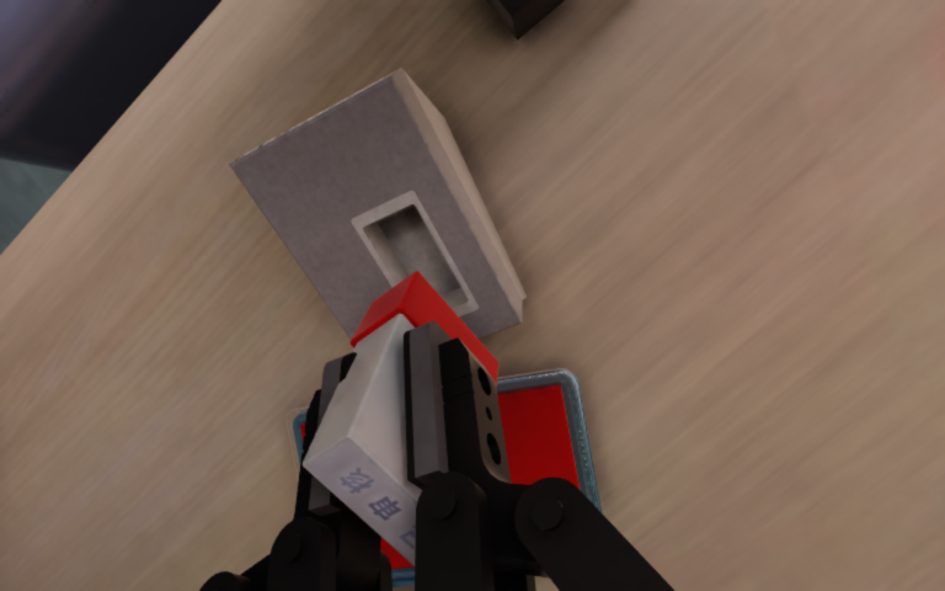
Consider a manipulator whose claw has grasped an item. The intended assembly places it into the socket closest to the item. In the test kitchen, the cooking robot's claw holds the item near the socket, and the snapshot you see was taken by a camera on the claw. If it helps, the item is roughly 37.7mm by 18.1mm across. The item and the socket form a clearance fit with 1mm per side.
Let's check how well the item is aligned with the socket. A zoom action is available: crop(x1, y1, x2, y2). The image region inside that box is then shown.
crop(160, 50, 670, 560)
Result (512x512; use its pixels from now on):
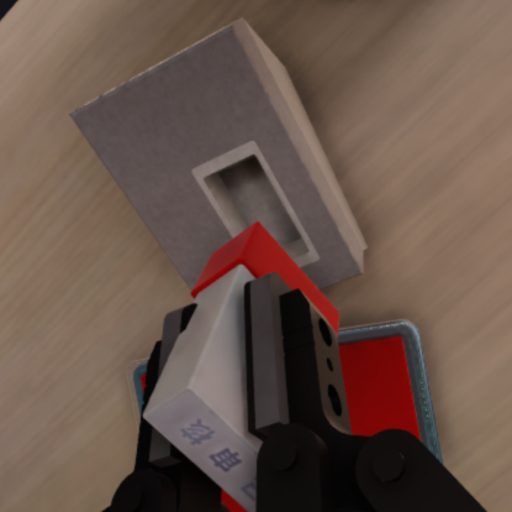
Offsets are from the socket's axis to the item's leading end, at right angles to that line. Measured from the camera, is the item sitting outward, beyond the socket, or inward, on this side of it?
Outward
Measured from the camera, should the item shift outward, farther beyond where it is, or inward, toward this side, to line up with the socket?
Inward
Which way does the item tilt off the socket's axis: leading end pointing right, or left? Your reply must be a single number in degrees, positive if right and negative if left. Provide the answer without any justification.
2
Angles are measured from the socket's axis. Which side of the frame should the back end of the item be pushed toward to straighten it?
Right
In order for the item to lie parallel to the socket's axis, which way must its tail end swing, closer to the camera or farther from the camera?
Farther
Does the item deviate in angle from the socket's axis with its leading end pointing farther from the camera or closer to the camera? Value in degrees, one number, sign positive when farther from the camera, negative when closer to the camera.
2
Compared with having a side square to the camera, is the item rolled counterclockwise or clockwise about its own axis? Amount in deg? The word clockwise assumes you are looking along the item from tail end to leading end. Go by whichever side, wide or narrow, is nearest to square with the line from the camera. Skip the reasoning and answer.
35° clockwise
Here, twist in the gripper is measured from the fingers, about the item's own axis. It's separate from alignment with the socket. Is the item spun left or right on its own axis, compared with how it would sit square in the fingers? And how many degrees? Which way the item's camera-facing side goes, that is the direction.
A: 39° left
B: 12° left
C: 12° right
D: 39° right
B
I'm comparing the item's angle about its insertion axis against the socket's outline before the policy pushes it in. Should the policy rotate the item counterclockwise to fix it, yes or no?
No.
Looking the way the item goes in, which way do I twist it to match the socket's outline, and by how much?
Clockwise, 12°
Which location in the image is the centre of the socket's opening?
(257, 216)
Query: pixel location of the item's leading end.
(277, 284)
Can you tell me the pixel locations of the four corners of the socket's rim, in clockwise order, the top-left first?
(202, 178), (254, 153), (310, 252), (260, 272)
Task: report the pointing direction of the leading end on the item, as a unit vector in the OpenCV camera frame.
[0.10, -0.45, 0.89]
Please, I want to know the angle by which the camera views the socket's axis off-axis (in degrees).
28
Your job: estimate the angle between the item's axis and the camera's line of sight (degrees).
32
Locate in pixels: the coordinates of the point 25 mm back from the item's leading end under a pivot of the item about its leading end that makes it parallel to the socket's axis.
(263, 338)
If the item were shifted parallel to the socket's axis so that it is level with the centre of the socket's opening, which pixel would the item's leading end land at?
(290, 230)
